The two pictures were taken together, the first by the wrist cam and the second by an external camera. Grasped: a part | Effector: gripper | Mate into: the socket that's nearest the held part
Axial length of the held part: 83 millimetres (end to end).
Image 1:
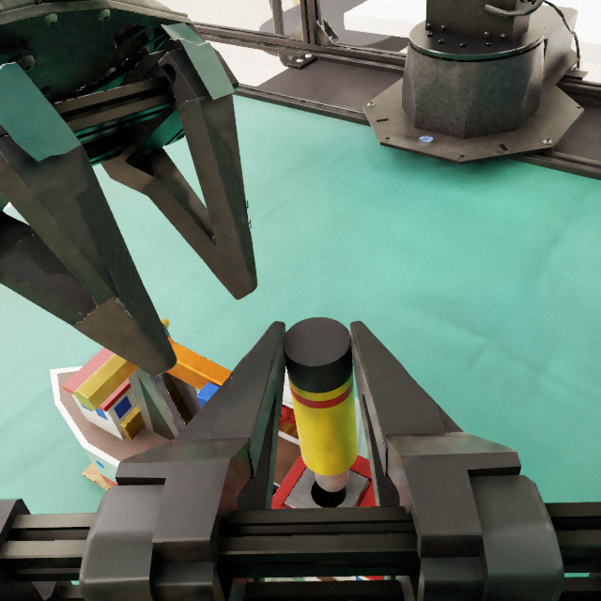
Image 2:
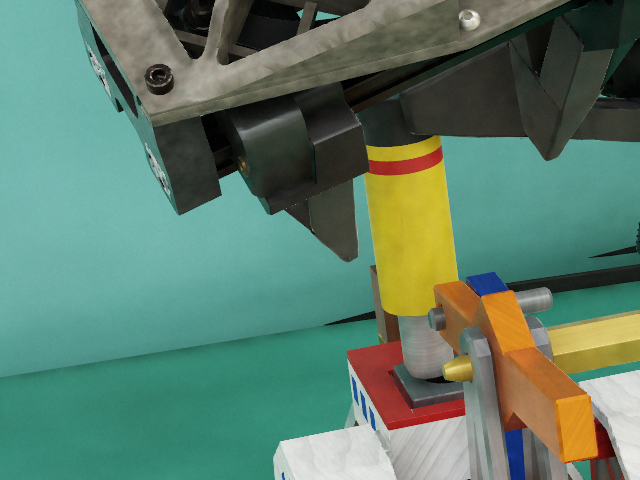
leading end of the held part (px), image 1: (332, 479)
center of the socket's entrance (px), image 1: (328, 491)
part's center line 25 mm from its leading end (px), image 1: (328, 444)
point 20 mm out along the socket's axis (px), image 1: (325, 465)
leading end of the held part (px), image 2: (430, 369)
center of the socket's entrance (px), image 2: (446, 372)
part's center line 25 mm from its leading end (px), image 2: (419, 287)
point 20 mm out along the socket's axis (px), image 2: (438, 306)
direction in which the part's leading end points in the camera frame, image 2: [0.14, 0.93, 0.34]
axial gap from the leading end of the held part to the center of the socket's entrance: 2.0 mm
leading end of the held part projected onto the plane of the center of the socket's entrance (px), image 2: (430, 376)
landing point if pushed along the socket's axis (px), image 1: (333, 481)
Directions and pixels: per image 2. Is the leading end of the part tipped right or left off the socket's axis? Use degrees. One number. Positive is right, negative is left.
1
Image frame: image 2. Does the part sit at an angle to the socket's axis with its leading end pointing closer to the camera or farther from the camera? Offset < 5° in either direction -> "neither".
neither
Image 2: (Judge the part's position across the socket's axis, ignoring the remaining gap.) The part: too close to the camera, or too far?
Too close
